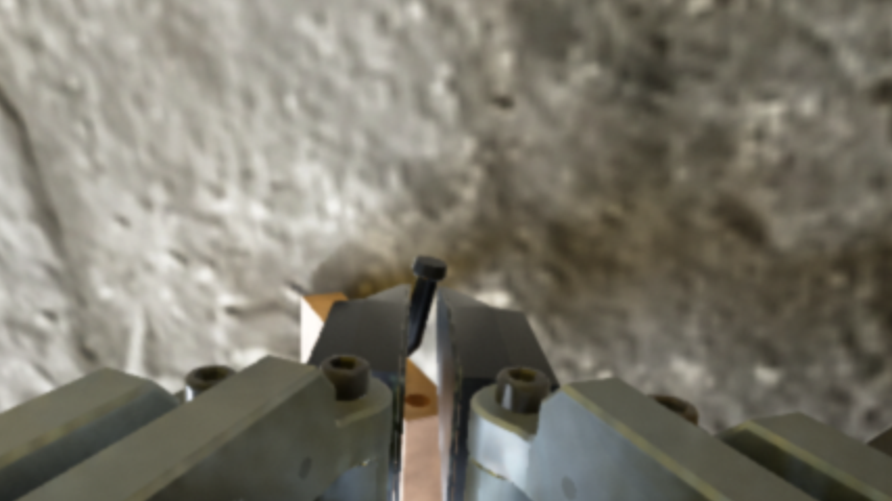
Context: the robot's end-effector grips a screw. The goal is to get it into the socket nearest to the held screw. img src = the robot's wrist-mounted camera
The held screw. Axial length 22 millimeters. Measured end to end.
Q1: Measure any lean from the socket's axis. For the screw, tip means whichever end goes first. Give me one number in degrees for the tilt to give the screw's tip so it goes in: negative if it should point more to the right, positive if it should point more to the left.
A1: -11°

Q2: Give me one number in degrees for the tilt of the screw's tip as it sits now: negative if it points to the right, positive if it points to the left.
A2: +11°

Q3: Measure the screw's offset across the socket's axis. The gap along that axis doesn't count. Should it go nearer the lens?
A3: Yes

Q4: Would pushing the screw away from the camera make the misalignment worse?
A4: Yes

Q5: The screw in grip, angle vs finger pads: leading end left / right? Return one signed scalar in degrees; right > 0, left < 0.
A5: -11

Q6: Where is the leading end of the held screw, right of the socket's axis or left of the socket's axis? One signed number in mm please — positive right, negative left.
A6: -2.6
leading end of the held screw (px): [407, 356]
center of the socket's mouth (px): [417, 400]
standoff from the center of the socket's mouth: 4.9 mm
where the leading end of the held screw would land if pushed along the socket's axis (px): [406, 376]
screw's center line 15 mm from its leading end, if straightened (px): [410, 290]
